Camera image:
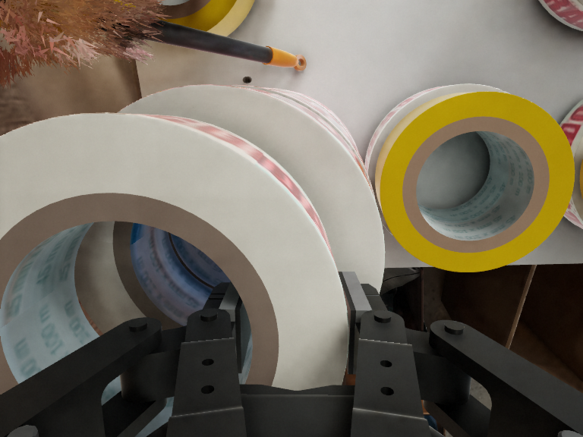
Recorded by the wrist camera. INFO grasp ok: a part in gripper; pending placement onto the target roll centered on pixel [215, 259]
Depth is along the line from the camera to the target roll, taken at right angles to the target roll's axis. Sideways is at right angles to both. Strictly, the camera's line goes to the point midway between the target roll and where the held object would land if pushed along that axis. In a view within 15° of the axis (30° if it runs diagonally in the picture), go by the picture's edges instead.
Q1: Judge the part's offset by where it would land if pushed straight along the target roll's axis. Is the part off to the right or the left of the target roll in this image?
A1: The left
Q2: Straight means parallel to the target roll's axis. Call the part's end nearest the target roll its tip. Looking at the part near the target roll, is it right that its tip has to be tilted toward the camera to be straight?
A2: Yes
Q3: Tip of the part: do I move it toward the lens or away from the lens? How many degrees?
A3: Toward the lens, 7°
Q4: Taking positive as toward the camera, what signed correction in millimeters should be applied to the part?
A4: +16 mm
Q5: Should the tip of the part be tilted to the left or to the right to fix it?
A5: The tip should be tilted to the right.
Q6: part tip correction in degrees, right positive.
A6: 3
